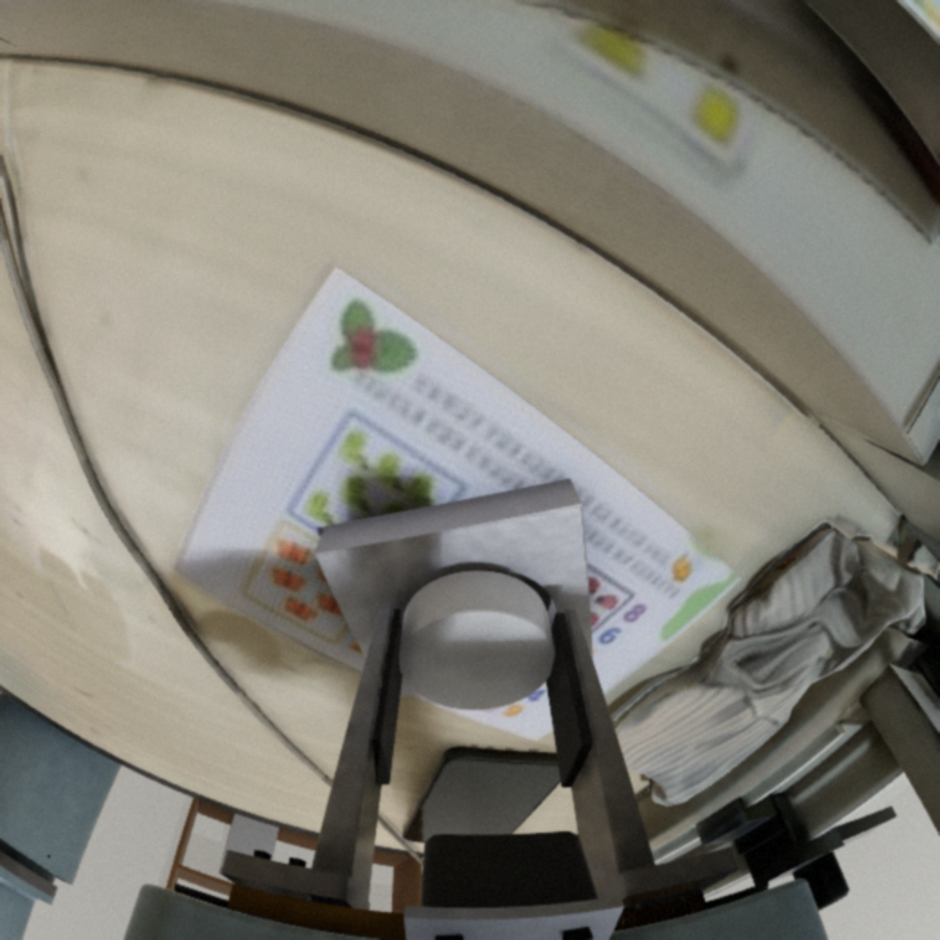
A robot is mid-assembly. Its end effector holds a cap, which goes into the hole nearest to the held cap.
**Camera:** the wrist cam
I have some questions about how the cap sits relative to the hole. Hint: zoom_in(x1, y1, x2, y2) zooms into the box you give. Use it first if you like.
zoom_in(310, 430, 650, 770)
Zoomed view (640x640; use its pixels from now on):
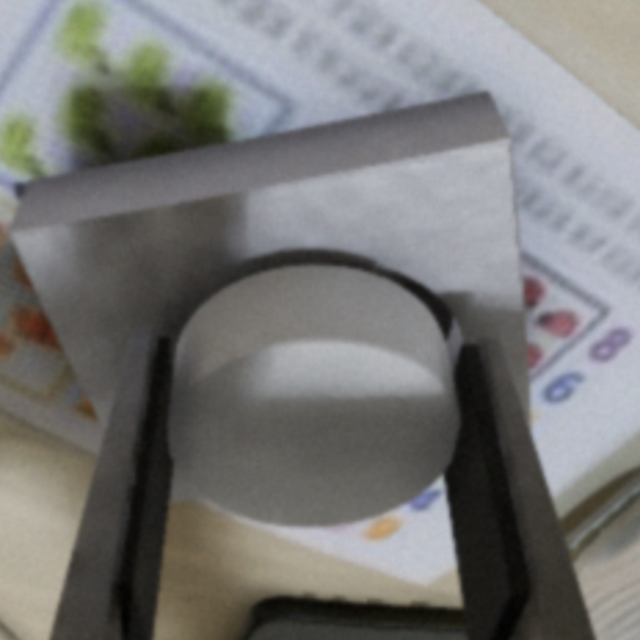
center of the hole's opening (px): (329, 367)
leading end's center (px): (311, 370)
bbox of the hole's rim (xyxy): [193, 262, 461, 452]
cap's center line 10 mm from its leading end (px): (313, 408)
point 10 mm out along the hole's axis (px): (332, 403)
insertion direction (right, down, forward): [-0.04, -0.44, 0.90]
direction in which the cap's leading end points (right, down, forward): [-0.02, -0.44, 0.90]
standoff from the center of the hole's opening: 5.4 mm
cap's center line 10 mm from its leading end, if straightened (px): (313, 408)
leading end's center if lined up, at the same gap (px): (330, 386)
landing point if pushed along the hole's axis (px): (310, 351)
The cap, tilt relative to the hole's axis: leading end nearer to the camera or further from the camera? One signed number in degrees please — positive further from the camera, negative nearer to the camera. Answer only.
0
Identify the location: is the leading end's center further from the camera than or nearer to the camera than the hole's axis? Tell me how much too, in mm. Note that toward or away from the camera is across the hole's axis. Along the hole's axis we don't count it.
5.1 mm nearer
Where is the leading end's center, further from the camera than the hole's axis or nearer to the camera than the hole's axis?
nearer
